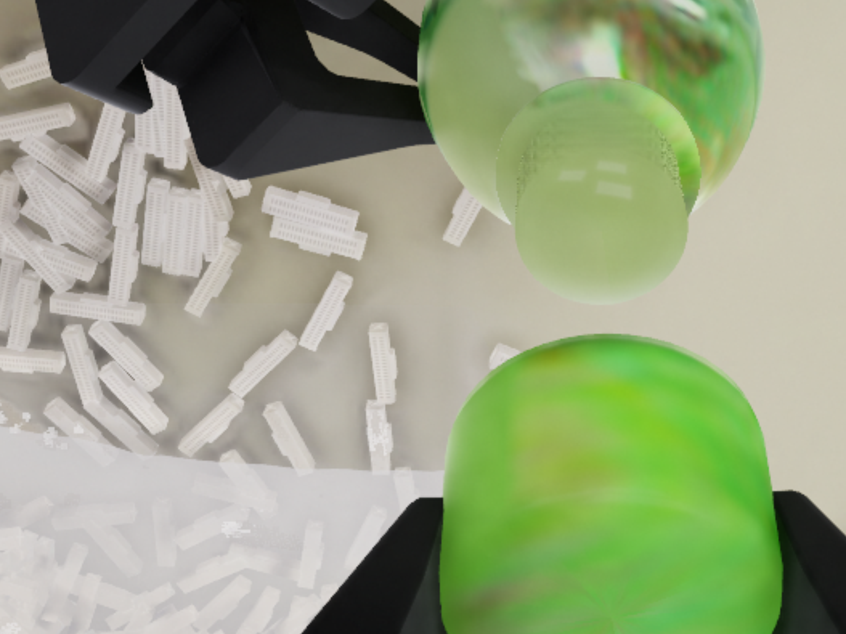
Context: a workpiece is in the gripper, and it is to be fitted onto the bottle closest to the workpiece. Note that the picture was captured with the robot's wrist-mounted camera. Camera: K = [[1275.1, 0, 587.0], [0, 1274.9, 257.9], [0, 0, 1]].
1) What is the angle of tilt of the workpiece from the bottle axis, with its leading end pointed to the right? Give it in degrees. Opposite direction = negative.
0

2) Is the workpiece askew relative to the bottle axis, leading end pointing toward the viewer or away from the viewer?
Toward

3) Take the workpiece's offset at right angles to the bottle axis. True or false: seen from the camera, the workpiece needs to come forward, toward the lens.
False
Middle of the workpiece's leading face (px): (605, 452)
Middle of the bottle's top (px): (601, 230)
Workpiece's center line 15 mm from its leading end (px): (609, 577)
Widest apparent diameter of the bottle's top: 174 px
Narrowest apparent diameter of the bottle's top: 152 px
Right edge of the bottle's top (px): (689, 227)
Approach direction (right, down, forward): [-0.01, -0.49, 0.87]
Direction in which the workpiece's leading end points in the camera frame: [-0.02, -0.59, 0.80]
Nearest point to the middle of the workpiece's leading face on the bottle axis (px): (613, 516)
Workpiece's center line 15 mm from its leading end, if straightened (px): (609, 562)
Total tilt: 7°
